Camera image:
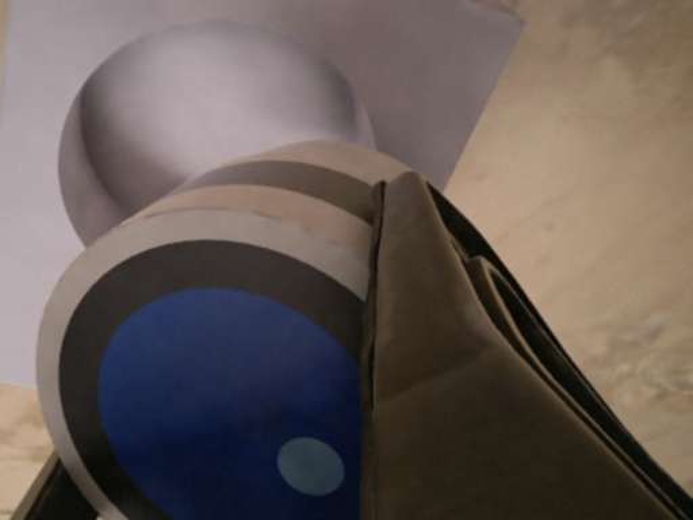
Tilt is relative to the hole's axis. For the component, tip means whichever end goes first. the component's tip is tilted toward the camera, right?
no
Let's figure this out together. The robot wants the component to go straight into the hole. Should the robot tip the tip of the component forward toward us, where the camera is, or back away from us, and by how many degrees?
Forward toward us, 13 degrees.
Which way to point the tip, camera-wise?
Toward the camera.
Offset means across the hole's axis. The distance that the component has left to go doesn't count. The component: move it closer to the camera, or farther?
Closer
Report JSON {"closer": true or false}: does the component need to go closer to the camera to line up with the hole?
{"closer": true}
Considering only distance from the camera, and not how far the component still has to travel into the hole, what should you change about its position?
Move it closer to the camera
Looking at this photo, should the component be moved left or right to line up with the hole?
It should be moved left.
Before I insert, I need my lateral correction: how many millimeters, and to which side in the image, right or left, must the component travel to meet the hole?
16.8 mm, left
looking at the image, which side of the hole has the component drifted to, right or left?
right
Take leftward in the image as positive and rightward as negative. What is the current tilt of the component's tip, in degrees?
-20°
